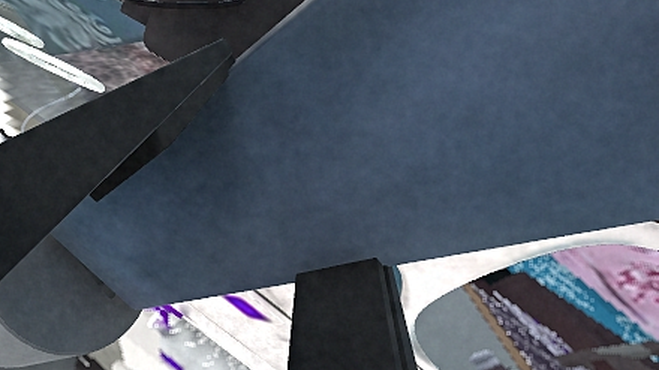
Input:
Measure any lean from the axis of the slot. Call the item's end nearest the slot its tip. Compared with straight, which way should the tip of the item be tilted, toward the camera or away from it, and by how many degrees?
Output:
Toward the camera, 10°
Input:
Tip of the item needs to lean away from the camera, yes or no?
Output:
No
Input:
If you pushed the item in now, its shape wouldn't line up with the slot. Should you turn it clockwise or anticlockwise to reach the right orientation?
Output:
Turn it clockwise.
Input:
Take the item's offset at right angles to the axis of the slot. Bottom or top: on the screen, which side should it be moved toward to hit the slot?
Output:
top
